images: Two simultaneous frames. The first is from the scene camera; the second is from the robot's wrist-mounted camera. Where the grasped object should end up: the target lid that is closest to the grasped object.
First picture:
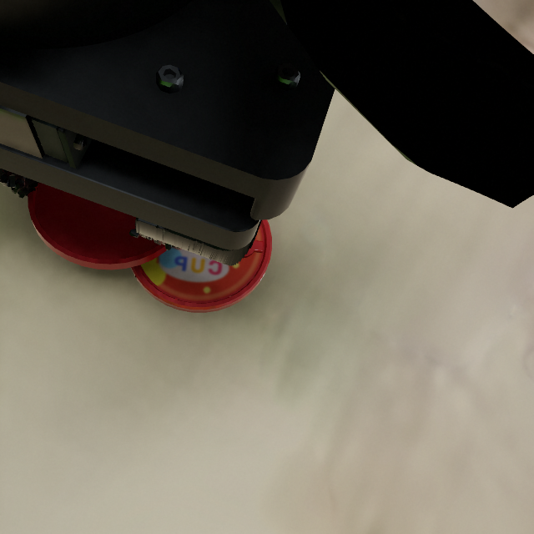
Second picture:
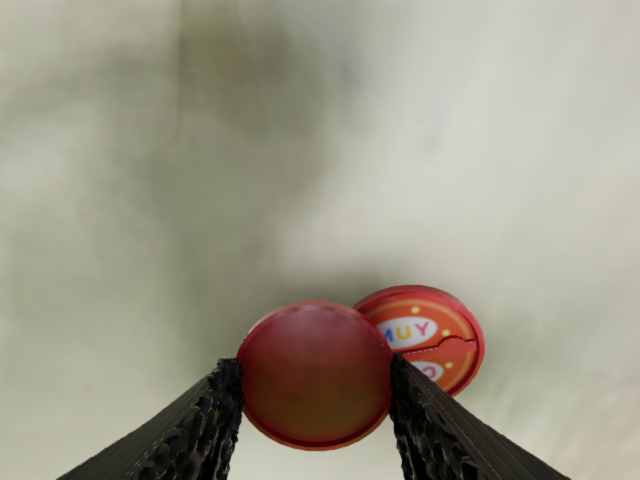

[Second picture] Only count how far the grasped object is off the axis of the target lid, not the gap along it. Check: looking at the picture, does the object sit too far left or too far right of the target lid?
Too far left

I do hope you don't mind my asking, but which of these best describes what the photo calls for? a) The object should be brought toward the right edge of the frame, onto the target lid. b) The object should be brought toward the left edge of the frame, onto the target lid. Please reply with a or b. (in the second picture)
a

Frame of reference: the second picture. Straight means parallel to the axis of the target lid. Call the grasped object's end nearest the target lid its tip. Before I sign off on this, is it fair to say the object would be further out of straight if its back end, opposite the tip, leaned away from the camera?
No

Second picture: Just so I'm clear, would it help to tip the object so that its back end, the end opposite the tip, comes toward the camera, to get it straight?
No

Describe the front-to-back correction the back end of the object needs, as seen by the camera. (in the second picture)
Leaning away from the camera

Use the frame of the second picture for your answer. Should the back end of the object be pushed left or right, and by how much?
Left, 2.1°

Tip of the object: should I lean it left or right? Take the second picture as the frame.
Right.

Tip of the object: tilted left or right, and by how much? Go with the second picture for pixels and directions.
Left by 2.1°
